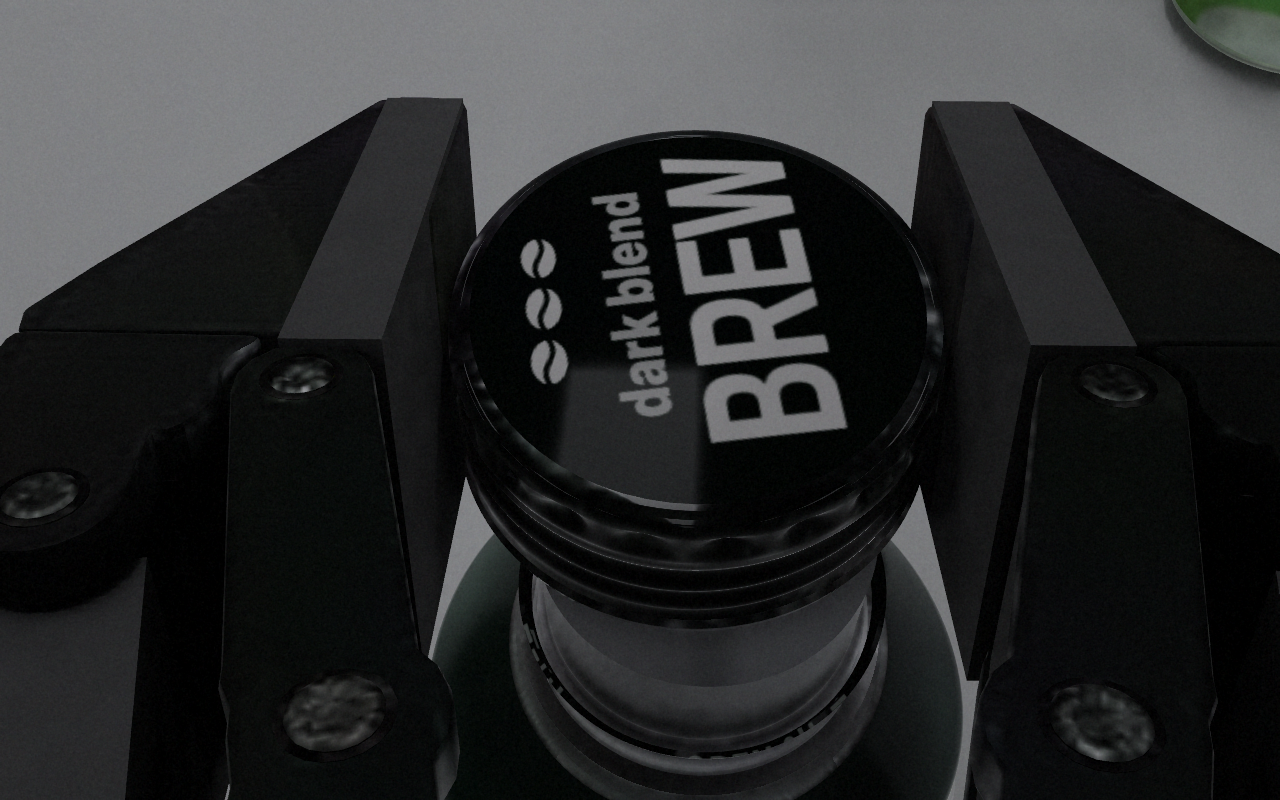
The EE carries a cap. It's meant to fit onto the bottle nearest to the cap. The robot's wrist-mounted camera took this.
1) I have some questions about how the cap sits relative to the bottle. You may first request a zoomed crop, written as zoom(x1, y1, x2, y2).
zoom(310, 0, 1010, 700)
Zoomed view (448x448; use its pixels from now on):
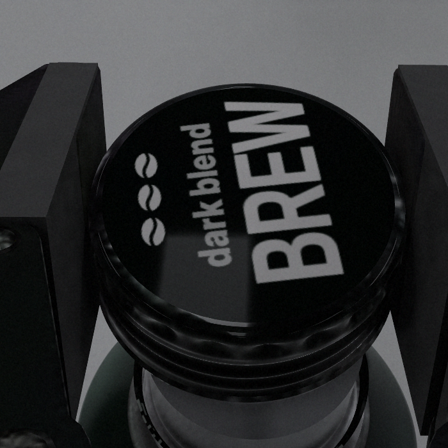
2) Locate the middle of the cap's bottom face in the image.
[244, 274]
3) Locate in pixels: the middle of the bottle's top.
[253, 334]
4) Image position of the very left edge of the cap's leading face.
[101, 268]
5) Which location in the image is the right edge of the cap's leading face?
[388, 281]
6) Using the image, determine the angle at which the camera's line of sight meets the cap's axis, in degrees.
32°
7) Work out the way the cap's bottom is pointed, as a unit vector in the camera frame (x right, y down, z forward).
[0.02, 0.55, 0.84]
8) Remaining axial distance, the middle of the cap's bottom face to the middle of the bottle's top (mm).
20 mm
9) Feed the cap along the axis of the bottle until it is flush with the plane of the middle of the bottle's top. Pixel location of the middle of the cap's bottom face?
[242, 343]
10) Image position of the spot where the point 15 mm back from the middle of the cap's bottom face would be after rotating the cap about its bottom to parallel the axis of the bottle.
[246, 208]
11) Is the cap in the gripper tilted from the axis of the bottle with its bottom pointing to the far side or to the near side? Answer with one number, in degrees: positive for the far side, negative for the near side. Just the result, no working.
-1
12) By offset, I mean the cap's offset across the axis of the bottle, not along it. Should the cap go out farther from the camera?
Yes
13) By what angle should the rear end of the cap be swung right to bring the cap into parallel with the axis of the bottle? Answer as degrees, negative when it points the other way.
0
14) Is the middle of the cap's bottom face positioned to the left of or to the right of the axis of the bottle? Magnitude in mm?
Left, 2 mm
